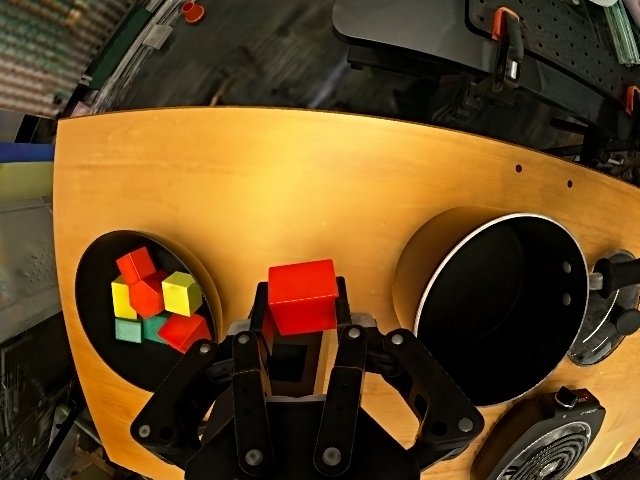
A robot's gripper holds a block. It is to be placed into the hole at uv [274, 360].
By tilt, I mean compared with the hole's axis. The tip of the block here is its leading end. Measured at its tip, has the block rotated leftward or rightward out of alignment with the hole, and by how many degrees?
Rightward, 3°

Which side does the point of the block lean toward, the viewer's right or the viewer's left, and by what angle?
The viewer's right, 3°

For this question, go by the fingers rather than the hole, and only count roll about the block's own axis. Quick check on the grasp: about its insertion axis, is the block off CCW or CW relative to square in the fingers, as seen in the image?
CCW

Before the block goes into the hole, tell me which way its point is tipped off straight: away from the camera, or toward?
Away

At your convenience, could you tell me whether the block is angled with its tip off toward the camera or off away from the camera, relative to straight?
Away

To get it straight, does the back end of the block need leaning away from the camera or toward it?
Away from the camera

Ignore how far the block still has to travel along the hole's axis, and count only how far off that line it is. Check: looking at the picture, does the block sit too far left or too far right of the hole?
Too far right

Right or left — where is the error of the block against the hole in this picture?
Right

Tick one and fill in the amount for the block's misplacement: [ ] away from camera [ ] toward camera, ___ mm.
Away from camera, 4.0 mm

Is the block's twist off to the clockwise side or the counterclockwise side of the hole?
counterclockwise
